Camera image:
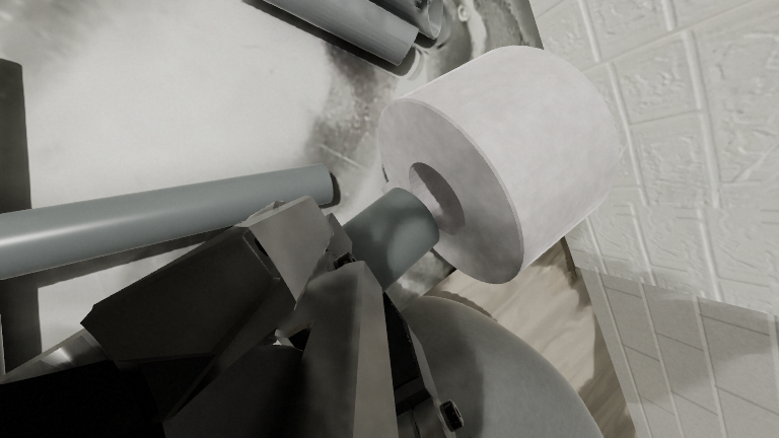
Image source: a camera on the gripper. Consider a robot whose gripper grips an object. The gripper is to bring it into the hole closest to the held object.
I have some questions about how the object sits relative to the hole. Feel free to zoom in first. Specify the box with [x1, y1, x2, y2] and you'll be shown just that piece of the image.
[340, 110, 510, 280]
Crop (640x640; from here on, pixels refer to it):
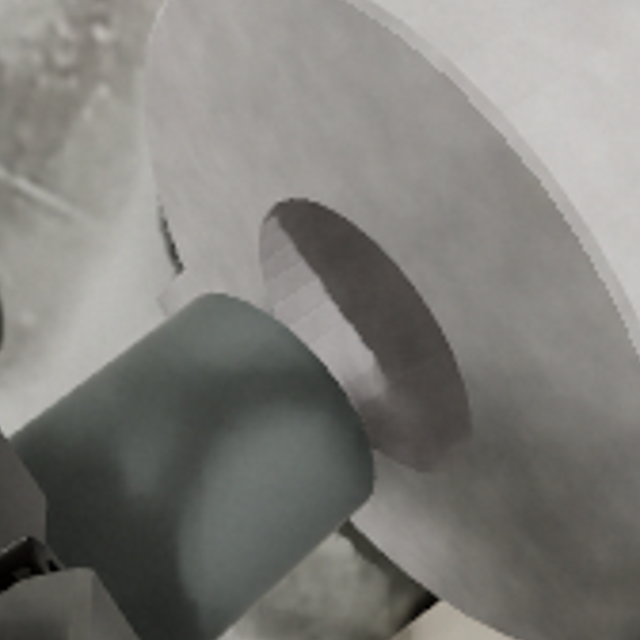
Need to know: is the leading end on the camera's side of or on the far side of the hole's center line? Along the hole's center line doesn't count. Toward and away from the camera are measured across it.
Far side
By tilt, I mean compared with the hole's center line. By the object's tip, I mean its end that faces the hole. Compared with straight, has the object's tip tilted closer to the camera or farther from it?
Farther from the camera.
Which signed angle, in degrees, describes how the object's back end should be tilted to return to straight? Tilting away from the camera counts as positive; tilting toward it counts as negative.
+6°
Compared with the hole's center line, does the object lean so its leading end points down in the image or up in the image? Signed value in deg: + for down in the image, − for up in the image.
-5
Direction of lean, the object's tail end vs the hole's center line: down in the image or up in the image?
Down
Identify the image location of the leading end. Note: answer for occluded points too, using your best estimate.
(275, 403)
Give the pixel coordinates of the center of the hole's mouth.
(356, 341)
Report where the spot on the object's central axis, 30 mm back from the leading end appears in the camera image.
(90, 557)
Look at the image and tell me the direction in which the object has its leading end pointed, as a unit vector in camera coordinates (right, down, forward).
[0.73, -0.58, 0.37]
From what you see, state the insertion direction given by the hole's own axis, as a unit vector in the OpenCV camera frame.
[0.81, -0.53, 0.26]
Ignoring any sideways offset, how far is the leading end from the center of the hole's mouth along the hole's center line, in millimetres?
7.0 mm
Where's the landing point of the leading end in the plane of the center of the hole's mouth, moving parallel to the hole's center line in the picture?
(319, 374)
